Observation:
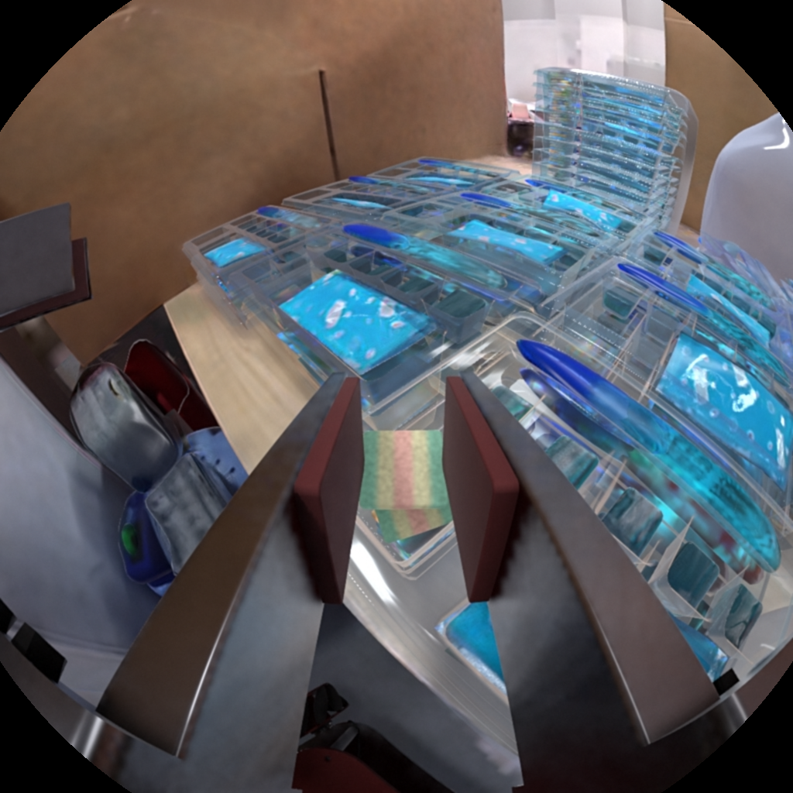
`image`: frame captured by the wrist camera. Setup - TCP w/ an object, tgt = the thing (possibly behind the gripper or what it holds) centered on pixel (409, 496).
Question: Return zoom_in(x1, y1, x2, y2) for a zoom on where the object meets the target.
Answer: zoom_in(340, 430, 530, 620)
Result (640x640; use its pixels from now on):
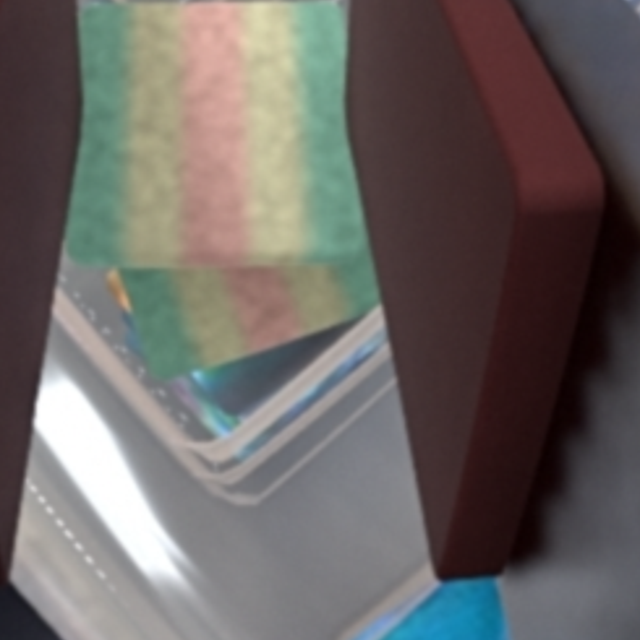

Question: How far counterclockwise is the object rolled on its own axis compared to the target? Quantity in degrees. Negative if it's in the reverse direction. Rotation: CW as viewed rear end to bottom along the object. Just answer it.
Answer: -17.1

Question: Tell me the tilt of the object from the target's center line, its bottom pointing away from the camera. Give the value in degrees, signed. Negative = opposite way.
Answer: -0.1

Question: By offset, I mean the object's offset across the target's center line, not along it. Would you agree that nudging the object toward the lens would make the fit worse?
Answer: No

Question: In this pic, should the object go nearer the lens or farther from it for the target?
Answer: Nearer

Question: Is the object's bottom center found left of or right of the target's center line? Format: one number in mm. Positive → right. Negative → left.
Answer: -0.3

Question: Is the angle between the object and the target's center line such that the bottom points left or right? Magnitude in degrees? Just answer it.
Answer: left, 5.4°

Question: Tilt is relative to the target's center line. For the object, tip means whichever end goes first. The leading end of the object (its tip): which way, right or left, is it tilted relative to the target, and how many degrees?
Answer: Left, 5.4°

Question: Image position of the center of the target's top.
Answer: (233, 223)

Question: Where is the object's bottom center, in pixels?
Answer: (213, 137)

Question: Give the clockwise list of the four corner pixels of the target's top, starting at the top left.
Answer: (80, 153), (305, 81), (399, 294), (150, 379)

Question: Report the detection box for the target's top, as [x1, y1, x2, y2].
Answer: [80, 81, 399, 379]

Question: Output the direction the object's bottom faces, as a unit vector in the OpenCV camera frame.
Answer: [0.01, 0.66, 0.75]

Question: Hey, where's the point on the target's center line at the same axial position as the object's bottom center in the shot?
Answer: (221, 157)

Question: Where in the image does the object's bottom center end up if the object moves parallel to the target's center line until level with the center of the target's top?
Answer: (225, 204)
